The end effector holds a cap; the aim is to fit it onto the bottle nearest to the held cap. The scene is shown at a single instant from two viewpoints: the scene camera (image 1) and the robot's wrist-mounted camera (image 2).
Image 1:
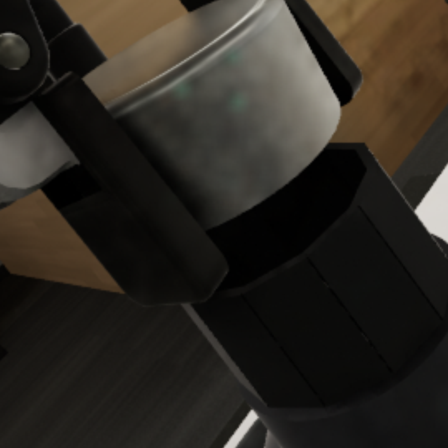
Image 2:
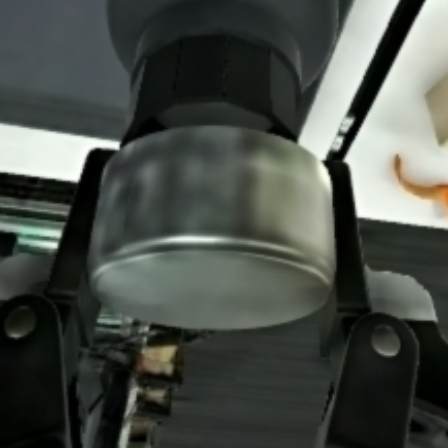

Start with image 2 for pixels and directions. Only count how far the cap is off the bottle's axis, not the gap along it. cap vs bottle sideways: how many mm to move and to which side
2.1 mm, left
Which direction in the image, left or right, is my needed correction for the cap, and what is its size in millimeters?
Left, 2.1 mm
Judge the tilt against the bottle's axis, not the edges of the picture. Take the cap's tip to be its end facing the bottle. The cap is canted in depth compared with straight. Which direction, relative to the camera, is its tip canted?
Toward the camera
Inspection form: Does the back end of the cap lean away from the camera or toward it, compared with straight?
The back end leans 9° away from the camera.
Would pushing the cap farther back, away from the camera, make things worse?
No
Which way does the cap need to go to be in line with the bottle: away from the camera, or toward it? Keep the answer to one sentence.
It needs to go away from the camera.
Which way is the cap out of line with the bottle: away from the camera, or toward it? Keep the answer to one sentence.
It is out of line toward the camera.
